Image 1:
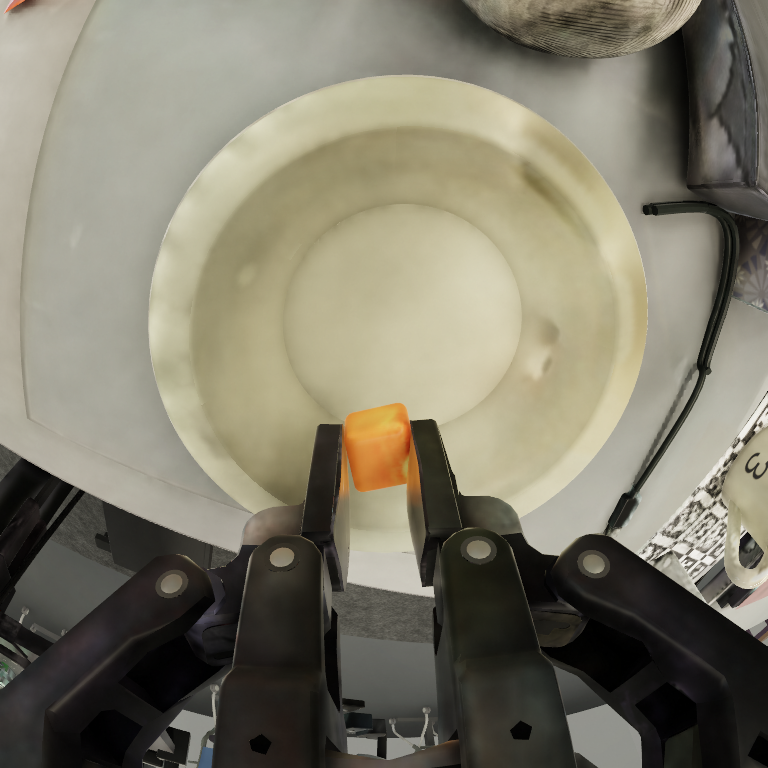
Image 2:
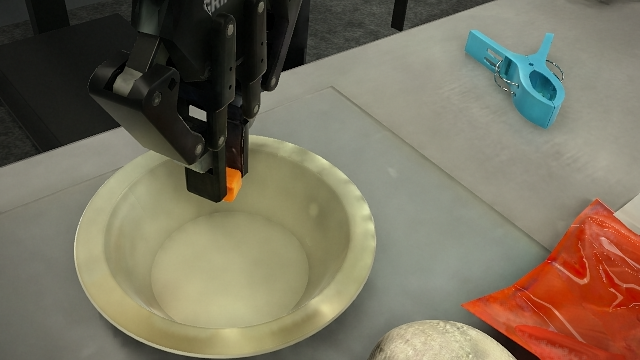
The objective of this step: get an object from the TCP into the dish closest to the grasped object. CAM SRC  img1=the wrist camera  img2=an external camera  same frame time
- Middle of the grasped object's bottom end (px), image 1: (379, 434)
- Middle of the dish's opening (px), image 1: (420, 374)
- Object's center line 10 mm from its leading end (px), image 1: (381, 459)
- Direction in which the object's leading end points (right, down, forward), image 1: [-0.05, -0.55, 0.83]
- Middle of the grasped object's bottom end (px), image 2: (220, 191)
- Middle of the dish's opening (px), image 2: (229, 225)
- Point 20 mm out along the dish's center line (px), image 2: (228, 198)
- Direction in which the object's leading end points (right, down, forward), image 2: [0.00, 0.78, 0.63]
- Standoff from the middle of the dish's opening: 8.9 mm
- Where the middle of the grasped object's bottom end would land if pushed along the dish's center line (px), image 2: (221, 202)
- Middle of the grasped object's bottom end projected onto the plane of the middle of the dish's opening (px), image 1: (377, 416)

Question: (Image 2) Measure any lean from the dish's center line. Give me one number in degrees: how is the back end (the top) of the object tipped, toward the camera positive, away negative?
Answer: -4.2°

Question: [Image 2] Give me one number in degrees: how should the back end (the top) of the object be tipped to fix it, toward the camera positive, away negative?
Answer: +4.2°

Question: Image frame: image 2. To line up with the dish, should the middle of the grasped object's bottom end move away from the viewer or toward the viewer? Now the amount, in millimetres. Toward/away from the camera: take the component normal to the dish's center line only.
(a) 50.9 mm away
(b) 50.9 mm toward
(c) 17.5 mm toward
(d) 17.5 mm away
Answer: c

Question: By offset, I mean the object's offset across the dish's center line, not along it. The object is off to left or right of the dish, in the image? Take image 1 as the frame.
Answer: Left

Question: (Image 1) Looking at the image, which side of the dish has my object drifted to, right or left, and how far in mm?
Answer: Left, 14.3 mm
